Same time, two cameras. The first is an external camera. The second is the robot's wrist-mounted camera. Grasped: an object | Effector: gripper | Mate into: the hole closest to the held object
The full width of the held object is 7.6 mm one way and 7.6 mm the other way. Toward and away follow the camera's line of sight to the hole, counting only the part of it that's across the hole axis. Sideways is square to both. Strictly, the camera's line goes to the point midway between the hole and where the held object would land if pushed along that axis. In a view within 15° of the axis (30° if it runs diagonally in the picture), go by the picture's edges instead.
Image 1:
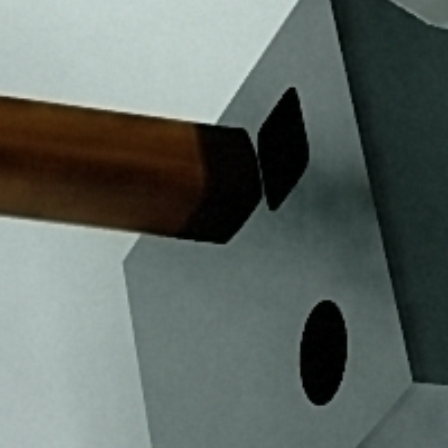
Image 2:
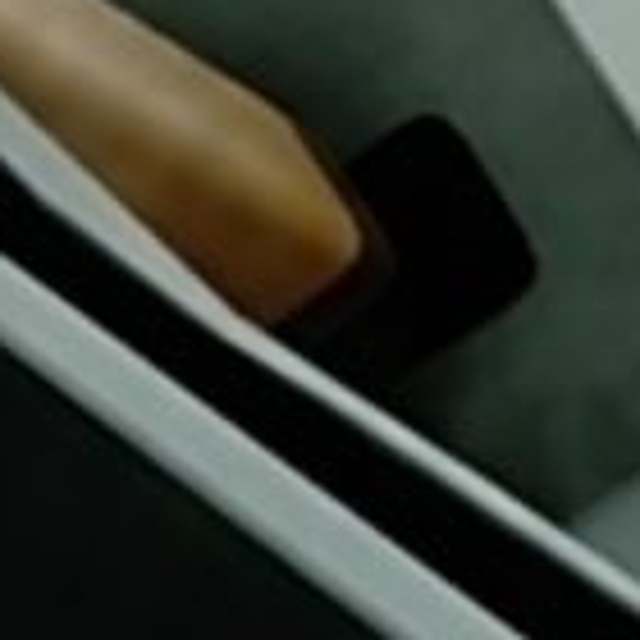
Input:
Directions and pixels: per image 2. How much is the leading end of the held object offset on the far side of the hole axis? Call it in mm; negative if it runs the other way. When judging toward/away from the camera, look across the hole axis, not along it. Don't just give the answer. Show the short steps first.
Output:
Image 2: leading end at (286, 256), hole at (405, 246)
Image 1: leading end at (244, 187), hole at (282, 148)
Let g be the gap along the axis, d the offset away from image 2's camera, and s the offset downward in image 2
s ≈ 2.6 mm
In image 2 it looks 3.6 mm out along the axis: 0.38 g + 0.93 d - 0.02 s = 3.6
In image 1 it looks 2.6 mm out along the axis: 0.91 g + 0.18 d - 0.38 s = 2.6
Solving: g = 3.4 mm, d = 2.5 mm
Answer: +2.5
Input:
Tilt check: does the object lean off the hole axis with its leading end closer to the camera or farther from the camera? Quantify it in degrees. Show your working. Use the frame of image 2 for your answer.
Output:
If it were straight, the object would be seen about 23° from end-on
It's seen about 22° from end-on
Its back end leans 23 - 22 = 1° closer to the camera, so its leading end points farther from the camera
Answer: Farther, 1°
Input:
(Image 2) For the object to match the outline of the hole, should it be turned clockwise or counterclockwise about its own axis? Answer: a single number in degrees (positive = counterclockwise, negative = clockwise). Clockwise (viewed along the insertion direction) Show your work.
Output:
Across its leading end, its midline runs from (206, 315) to (365, 196)
Matched to the hole, that would run from (205, 312) to (367, 199)
So it's rolled about 2° counterclockwise
Answer: -2
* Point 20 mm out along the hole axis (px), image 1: (51, 123)
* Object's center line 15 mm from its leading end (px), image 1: (70, 165)
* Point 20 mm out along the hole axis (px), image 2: (217, 133)
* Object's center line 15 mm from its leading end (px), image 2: (146, 178)
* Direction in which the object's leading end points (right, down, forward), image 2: [0.43, 0.31, 0.85]
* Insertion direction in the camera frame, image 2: [0.45, 0.32, 0.84]
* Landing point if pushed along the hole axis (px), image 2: (317, 274)
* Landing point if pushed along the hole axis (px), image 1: (283, 191)
